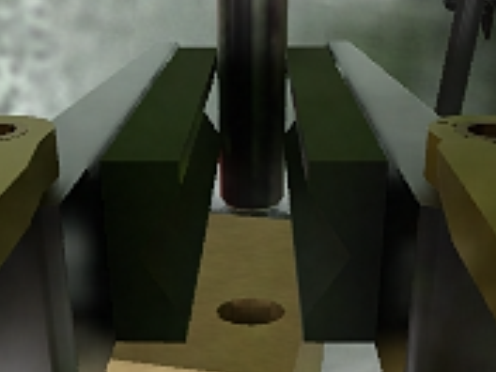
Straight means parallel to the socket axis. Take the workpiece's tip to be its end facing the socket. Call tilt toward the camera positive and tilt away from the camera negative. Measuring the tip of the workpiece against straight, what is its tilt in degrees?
-3°
